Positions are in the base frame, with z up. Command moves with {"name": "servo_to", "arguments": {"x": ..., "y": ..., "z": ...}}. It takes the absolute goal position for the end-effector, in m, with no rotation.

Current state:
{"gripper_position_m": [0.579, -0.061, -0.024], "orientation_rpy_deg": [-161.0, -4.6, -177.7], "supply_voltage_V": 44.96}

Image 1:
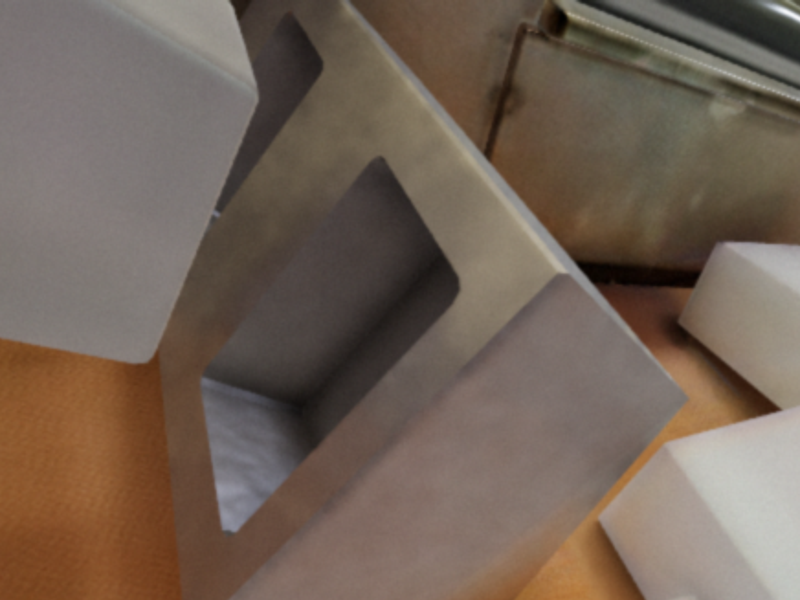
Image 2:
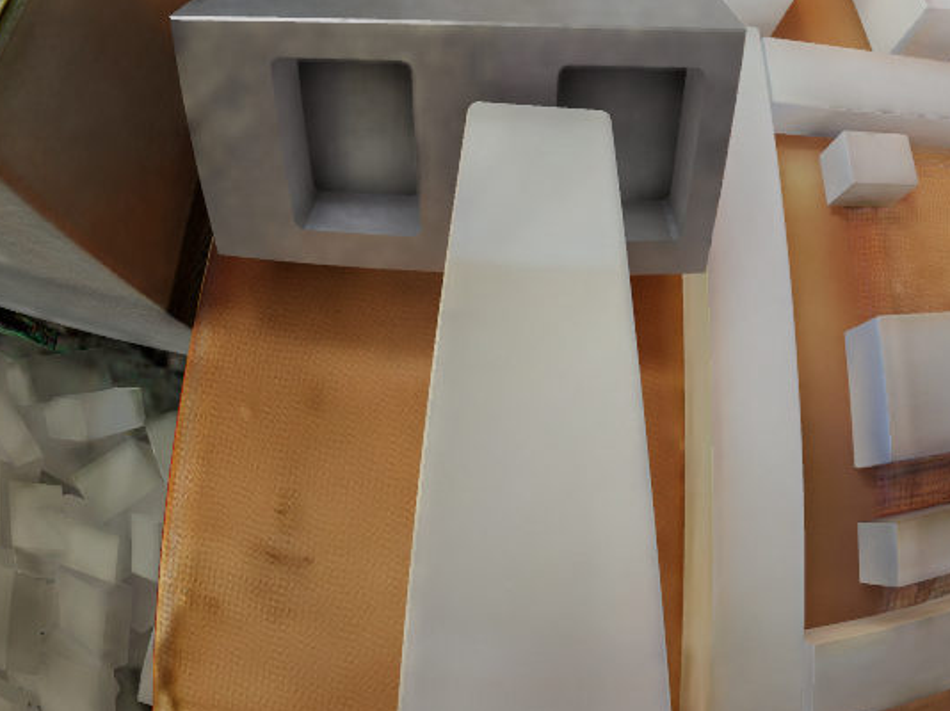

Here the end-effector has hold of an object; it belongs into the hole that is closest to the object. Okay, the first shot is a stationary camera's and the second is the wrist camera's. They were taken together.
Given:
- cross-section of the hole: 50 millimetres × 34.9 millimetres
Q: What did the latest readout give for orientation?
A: [-161.0, -4.6, -177.7]
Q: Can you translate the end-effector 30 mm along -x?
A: {"name": "servo_to", "arguments": {"x": 0.549, "y": -0.061, "z": -0.024}}
